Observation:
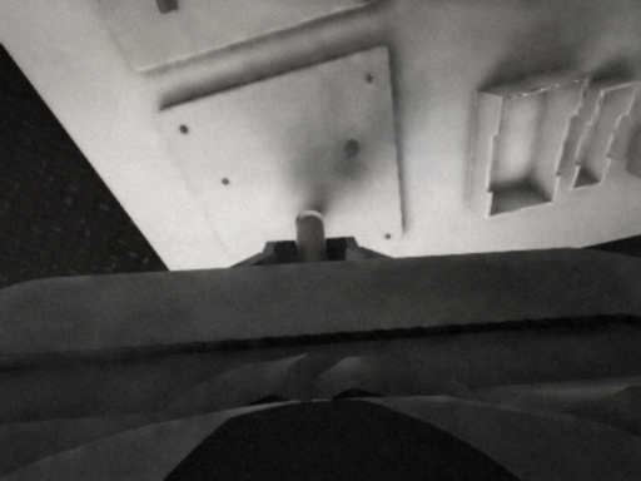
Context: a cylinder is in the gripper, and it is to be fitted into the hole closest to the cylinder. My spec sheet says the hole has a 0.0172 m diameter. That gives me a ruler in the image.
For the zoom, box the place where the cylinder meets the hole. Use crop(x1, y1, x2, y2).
crop(220, 180, 350, 310)
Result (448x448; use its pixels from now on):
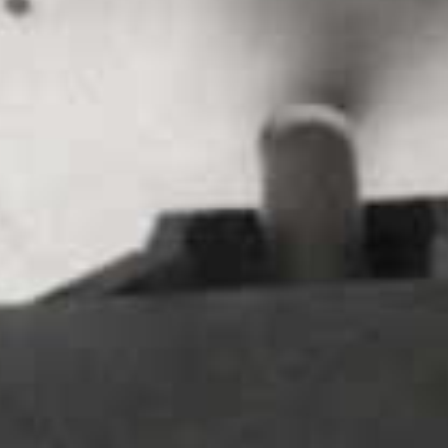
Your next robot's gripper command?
Swing the cylinder's rear end 2.4° toward the viewer, pivoting on its leading end. Move the cylinder 1.6 mm away from the viewer. Then push it straight in.
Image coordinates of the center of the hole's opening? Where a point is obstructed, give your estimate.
(307, 147)
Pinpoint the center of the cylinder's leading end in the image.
(309, 160)
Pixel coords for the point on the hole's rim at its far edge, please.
(311, 189)
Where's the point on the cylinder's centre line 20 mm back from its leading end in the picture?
(313, 235)
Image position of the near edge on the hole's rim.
(304, 103)
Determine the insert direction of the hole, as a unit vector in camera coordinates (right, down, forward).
[-0.07, -0.57, 0.82]
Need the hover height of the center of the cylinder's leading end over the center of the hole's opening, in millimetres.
6.7
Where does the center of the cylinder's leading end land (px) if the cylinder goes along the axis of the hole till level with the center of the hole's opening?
(307, 140)
